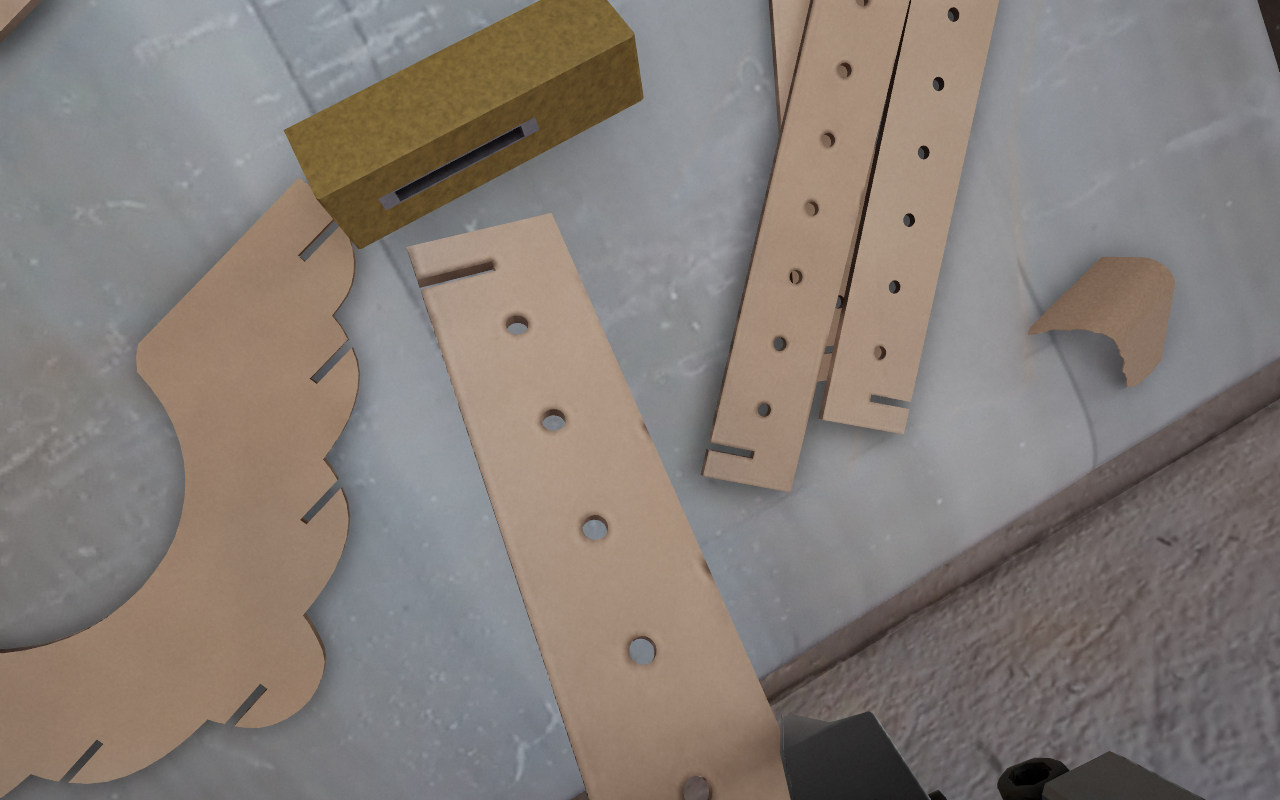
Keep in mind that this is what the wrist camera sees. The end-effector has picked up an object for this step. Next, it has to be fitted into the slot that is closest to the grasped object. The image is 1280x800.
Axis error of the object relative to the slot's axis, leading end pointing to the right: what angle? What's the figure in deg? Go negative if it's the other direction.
+7

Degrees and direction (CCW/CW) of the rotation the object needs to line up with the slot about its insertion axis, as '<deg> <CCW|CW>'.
14 CCW

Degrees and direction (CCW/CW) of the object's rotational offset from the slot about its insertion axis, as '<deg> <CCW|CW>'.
14 CW

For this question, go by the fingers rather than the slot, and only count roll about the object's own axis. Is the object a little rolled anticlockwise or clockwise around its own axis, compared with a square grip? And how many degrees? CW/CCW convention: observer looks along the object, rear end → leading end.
clockwise, 18°

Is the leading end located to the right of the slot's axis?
no

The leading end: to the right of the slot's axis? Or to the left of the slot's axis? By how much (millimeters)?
left, 4.3 mm
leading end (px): (481, 233)
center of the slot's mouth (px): (460, 163)
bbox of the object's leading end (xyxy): [406, 212, 551, 255]
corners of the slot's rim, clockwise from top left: (394, 192), (520, 125), (524, 136), (400, 201)
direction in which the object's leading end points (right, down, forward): [-0.38, -0.84, 0.38]
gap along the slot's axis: 22.5 mm
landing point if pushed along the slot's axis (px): (444, 169)
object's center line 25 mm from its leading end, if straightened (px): (527, 312)
